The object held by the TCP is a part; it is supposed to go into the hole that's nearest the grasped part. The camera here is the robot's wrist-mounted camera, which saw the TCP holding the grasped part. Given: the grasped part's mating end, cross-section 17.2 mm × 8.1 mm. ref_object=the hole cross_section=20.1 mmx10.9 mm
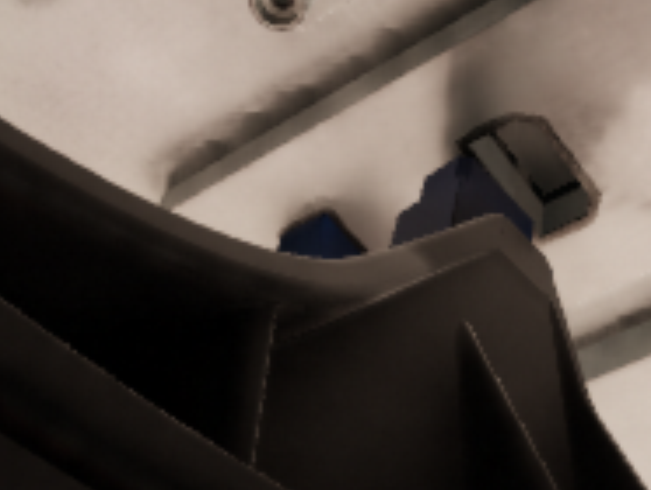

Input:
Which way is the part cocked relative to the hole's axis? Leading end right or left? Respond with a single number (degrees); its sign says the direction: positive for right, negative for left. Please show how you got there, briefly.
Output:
Leading end at (482, 203)
10 mm back along its center line: (476, 245)
If it were straight, that would be at (476, 244)
The difference has a component of 0.4 px right
At about 7.15 px/mm, that's 0.4 / 7.15 = 0.1 mm
Its tail end leans asin(0.1 / 10) = 1° that way, so its leading end points left
Final answer: -1
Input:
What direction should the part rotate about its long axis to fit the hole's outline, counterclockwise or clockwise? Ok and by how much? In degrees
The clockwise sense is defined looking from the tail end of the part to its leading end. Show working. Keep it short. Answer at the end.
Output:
Across its leading end, its midline runs from (445, 164) to (518, 240)
Matched to the hole, that would run from (449, 161) to (514, 242)
So it's rolled about 5° counterclockwise
Final answer: Clockwise, 5°
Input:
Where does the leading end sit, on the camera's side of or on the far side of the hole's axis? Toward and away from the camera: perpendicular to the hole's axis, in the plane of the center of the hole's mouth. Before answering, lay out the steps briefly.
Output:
Leading end at (482, 203), hole at (535, 177)
Gap along the axis ≈ 4.0 mm
Pushed straight in, it lands at (485, 188)
Its miss has a component of 16.3 px away from the camera
Scale that way ≈ 5.48 px/mm
Offset = 16.3 / 5.48 = 3.0 mm
Final answer: Far side
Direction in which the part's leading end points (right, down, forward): [0.11, -0.48, 0.87]
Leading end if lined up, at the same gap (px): (533, 193)
